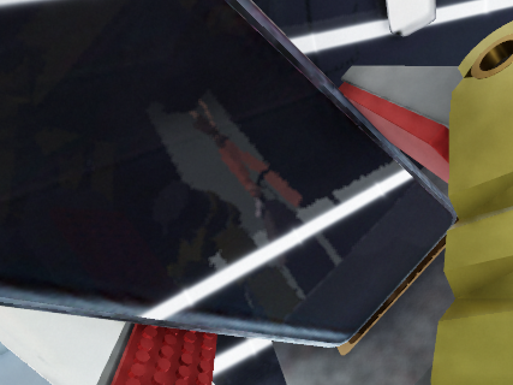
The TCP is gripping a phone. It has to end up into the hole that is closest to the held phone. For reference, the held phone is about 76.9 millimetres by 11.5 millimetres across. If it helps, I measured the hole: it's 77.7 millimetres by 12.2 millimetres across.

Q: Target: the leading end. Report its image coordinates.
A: [396, 273]
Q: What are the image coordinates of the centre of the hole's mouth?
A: [405, 270]
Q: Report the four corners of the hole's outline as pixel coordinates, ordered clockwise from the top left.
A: [455, 199], [473, 213], [351, 346], [339, 325]
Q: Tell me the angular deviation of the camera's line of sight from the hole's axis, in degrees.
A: 36°
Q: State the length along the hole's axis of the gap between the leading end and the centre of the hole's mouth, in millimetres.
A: 4.6 mm
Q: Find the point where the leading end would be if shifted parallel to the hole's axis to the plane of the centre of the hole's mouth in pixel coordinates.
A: [401, 277]
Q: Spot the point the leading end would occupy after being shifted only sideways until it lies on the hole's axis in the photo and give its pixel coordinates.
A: [400, 266]
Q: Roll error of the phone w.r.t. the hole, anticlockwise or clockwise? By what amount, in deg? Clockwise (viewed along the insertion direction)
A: clockwise, 1°
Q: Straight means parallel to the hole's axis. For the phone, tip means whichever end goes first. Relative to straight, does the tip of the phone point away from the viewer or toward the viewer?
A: away
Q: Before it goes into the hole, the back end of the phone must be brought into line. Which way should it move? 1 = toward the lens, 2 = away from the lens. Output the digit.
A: 2
